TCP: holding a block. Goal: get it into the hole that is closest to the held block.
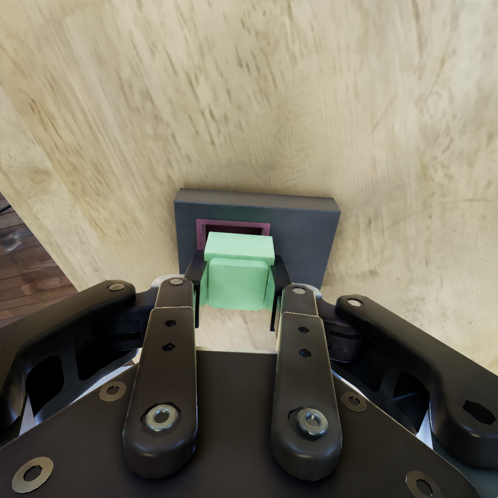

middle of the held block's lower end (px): (238, 259)
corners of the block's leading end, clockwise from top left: (209, 231), (272, 236), (265, 284), (208, 280)
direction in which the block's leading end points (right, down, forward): [0.00, -0.54, 0.84]
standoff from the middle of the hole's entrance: 7 mm
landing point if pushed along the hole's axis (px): (239, 252)
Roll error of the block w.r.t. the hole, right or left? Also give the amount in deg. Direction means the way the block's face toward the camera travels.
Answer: right, 1.2°
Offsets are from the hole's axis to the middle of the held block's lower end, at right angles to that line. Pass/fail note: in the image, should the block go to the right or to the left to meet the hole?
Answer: To the left
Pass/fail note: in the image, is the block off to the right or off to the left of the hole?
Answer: Off to the right
